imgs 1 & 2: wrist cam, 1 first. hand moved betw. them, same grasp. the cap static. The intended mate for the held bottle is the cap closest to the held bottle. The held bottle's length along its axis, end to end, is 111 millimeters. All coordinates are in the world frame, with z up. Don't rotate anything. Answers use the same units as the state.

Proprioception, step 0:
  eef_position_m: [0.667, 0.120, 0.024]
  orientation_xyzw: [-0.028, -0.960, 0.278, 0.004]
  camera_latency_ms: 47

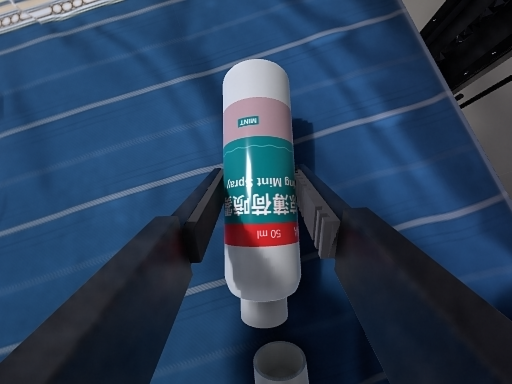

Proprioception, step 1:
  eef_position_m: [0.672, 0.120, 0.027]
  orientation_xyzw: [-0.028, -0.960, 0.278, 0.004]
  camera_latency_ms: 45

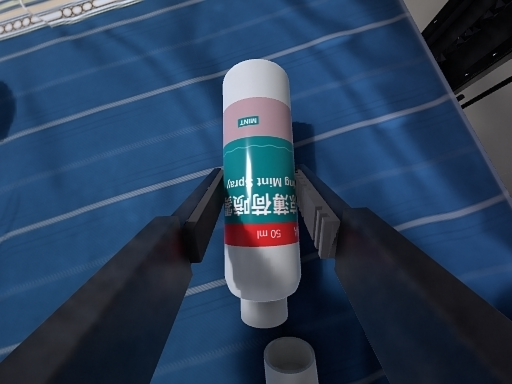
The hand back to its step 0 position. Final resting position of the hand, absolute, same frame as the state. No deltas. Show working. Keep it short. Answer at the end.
Now at [0.672, 0.120, 0.027]
Move by [-0.005, 0.000, -0.003]
x: 0.672 - 0.005 = 0.667
y: 0.120 + 0.000 = 0.120
z: 0.027 - 0.003 = 0.024
Answer: [0.667, 0.120, 0.024]
